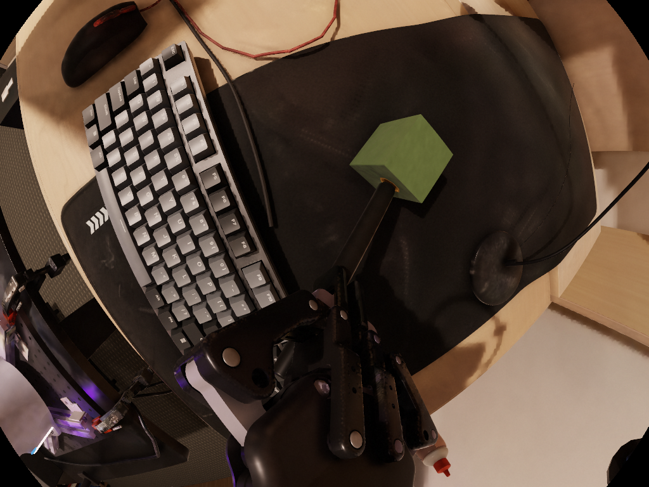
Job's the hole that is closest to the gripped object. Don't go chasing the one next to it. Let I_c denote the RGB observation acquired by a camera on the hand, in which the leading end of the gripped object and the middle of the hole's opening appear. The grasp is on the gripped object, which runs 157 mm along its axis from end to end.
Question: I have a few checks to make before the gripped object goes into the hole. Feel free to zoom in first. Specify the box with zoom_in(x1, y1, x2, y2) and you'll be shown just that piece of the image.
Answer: zoom_in(330, 150, 430, 250)
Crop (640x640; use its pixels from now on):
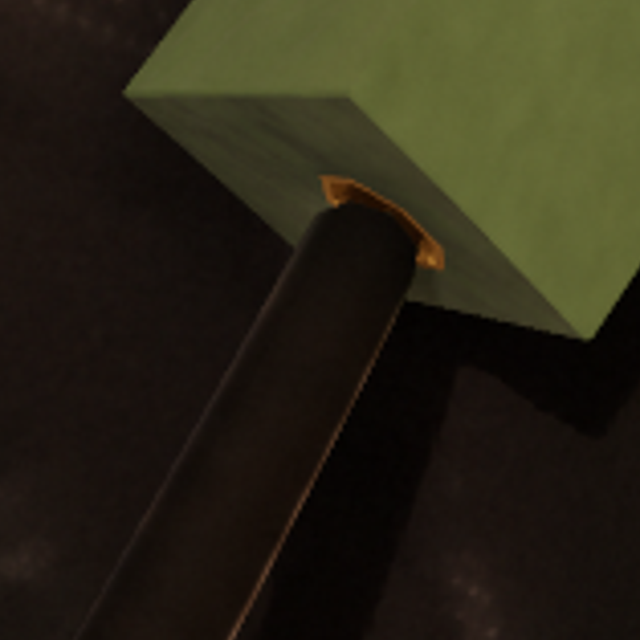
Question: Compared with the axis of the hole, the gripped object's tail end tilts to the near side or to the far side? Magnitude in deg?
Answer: 26° to the near side
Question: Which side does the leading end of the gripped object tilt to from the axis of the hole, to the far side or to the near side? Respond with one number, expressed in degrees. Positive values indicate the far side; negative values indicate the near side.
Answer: 26
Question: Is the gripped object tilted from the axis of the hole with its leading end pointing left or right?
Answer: left
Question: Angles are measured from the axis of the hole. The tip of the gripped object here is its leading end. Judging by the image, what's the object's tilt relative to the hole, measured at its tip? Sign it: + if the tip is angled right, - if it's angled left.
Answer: -6°
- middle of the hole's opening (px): (383, 223)
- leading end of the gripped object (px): (369, 239)
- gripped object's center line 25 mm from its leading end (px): (294, 382)
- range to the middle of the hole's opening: 21.3 cm
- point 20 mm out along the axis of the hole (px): (294, 347)
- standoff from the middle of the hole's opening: 4 mm
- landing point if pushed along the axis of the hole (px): (385, 216)
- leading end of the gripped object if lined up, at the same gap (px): (367, 245)
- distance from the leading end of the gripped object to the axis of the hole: 3 mm
